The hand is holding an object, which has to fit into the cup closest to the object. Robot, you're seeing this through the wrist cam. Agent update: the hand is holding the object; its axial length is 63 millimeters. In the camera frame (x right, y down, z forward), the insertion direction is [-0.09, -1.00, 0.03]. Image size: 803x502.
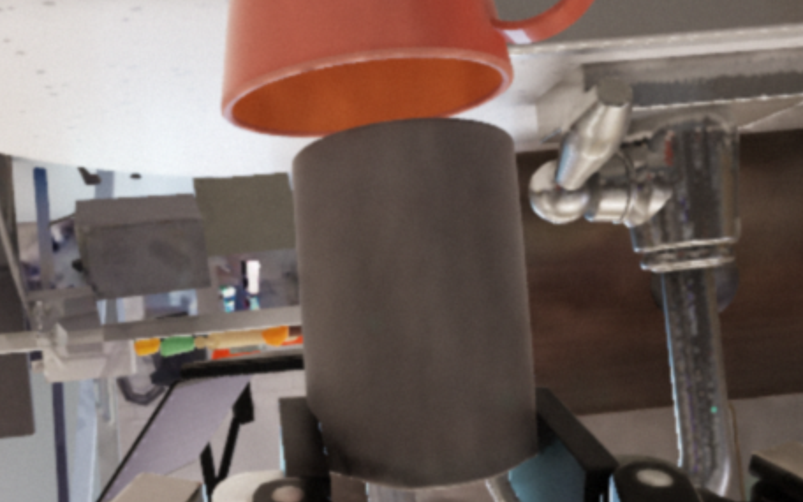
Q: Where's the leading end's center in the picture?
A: (400, 154)
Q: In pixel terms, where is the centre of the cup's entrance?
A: (365, 102)
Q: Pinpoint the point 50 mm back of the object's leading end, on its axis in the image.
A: (420, 410)
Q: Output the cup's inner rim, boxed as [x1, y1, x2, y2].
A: [233, 58, 501, 135]
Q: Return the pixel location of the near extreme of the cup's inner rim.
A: (358, 62)
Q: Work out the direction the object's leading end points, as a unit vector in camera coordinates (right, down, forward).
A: [-0.06, -0.99, 0.13]
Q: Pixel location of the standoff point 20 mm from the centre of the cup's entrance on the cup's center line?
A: (375, 201)
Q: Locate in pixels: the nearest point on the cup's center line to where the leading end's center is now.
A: (371, 161)
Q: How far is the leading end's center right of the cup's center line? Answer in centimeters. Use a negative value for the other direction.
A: 0.59
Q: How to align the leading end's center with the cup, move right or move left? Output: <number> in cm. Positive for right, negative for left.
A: -0.59
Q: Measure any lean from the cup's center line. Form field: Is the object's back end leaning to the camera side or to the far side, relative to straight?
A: The back end leans 6° to the camera side.
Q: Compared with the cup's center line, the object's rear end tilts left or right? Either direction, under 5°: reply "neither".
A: neither
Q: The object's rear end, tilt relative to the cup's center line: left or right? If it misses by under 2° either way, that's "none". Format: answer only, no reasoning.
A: none
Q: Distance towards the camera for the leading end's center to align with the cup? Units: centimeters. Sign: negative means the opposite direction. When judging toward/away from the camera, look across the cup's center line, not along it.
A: -0.33
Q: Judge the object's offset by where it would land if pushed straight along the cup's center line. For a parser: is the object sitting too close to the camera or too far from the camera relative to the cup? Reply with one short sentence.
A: It is too close to the camera.
